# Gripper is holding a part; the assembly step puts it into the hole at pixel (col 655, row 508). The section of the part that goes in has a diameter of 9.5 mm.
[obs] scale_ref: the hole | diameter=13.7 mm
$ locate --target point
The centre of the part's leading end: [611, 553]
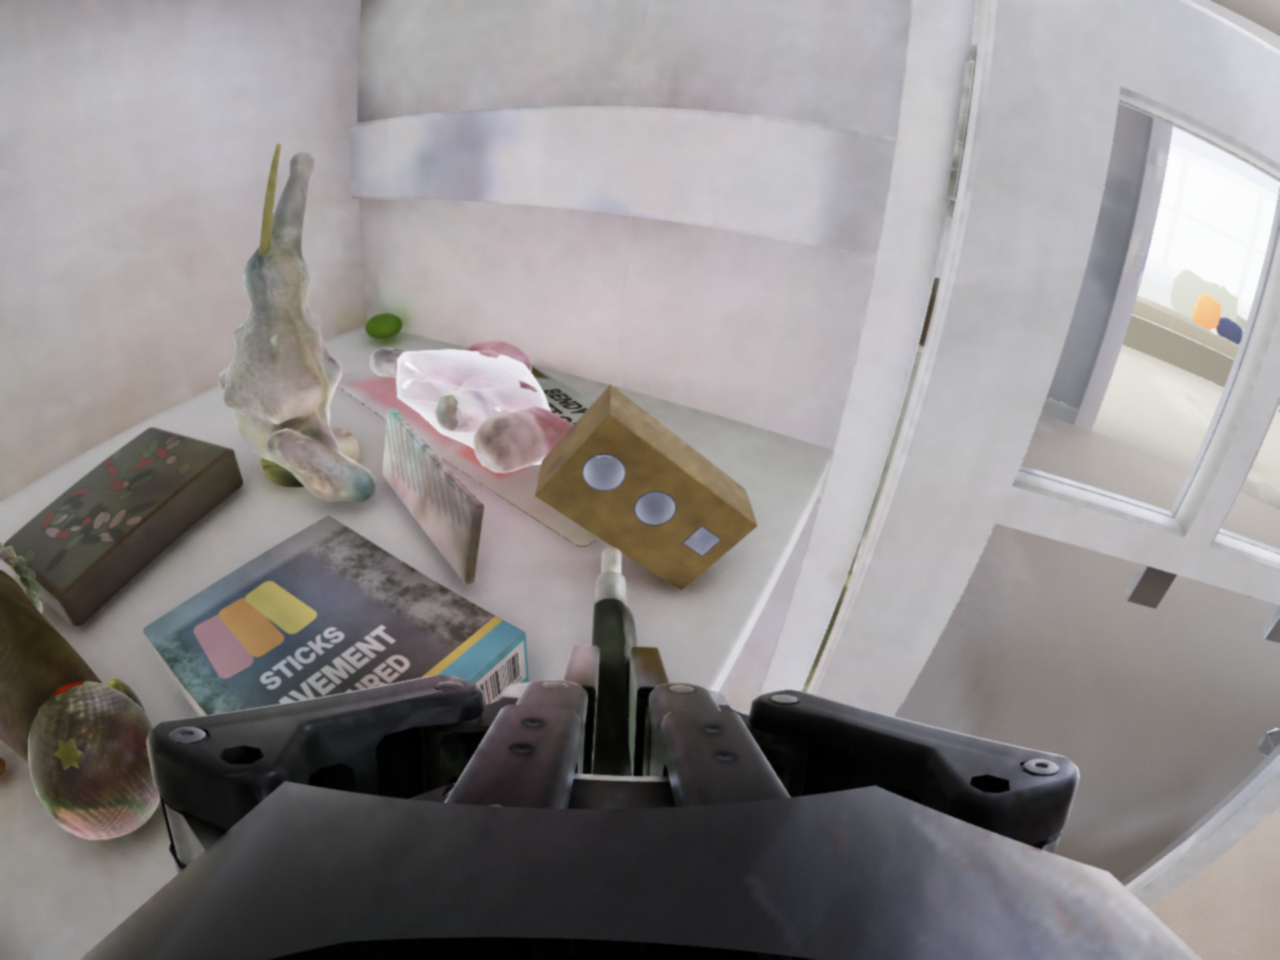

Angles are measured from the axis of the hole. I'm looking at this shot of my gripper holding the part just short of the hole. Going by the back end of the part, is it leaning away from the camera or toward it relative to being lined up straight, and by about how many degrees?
Away from the camera, 7°
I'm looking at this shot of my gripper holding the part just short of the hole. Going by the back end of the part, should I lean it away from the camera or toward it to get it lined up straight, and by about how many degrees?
Toward the camera, 7°
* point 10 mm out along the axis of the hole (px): [657, 526]
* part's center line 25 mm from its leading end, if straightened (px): [611, 609]
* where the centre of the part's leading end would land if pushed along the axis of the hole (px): [611, 510]
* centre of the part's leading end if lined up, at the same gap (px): [659, 551]
